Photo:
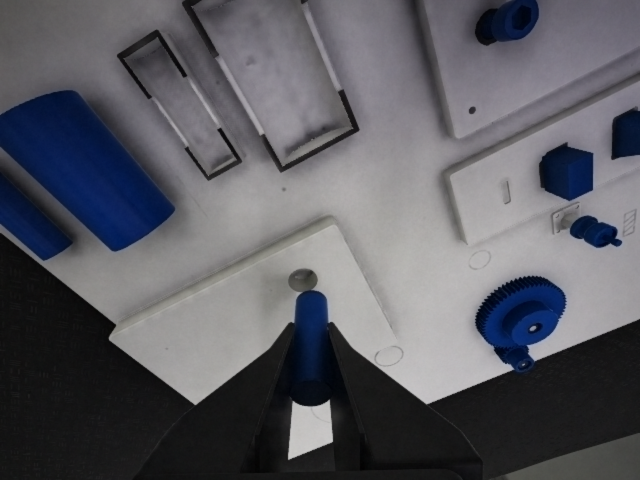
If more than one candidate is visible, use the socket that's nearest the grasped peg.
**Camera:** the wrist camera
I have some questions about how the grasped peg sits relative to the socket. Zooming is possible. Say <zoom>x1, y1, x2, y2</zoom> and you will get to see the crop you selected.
<zoom>220, 250, 420, 450</zoom>
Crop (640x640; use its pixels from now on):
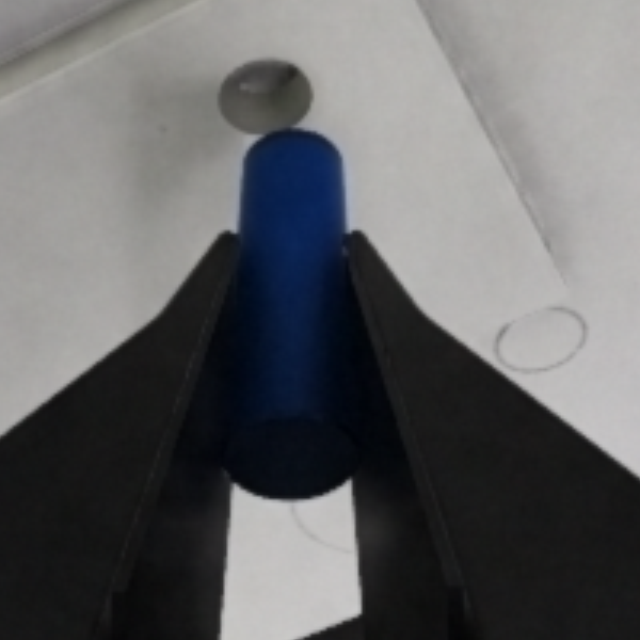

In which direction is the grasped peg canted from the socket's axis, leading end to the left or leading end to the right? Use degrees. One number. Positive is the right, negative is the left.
5.3

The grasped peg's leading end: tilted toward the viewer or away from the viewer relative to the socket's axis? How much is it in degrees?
Away, 0.6°

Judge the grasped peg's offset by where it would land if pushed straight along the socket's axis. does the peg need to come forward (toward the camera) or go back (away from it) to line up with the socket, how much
back, 2.0 mm

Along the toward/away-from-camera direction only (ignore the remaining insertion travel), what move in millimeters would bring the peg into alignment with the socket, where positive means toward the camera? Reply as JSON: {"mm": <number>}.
{"mm": -2.0}
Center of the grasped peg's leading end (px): (293, 167)
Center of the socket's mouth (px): (265, 98)
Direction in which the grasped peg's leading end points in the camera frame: [-0.03, -0.48, 0.88]
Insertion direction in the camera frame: [-0.12, -0.48, 0.87]
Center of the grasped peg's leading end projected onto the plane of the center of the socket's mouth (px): (281, 87)
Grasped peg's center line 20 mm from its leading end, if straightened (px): (306, 261)
